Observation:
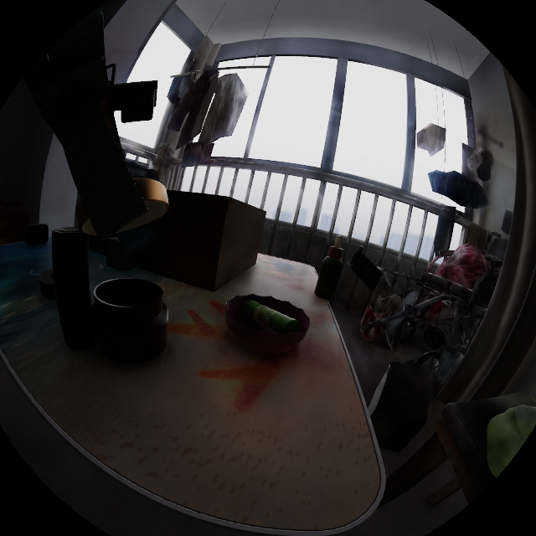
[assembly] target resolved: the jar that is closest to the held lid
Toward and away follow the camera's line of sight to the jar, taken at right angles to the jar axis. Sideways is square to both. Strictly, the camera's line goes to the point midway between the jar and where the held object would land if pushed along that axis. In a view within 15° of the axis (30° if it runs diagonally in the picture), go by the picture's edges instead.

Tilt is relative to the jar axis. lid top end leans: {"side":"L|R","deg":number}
{"side":"L","deg":17}
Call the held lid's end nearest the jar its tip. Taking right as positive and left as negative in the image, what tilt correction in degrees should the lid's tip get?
-17°
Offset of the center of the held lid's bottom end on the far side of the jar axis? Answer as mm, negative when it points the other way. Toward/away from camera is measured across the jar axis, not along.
-4.6
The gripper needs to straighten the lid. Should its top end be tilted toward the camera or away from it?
toward
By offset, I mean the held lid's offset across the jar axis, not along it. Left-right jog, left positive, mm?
-4.6 mm
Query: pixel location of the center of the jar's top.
[128, 290]
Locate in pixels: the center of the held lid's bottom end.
[124, 219]
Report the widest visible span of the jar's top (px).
69
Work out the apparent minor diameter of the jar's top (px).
29
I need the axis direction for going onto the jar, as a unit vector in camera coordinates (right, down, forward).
[-0.20, 0.96, 0.22]
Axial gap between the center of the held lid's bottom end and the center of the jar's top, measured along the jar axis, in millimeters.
43.8 mm
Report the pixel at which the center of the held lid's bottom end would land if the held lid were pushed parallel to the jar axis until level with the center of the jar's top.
[121, 293]
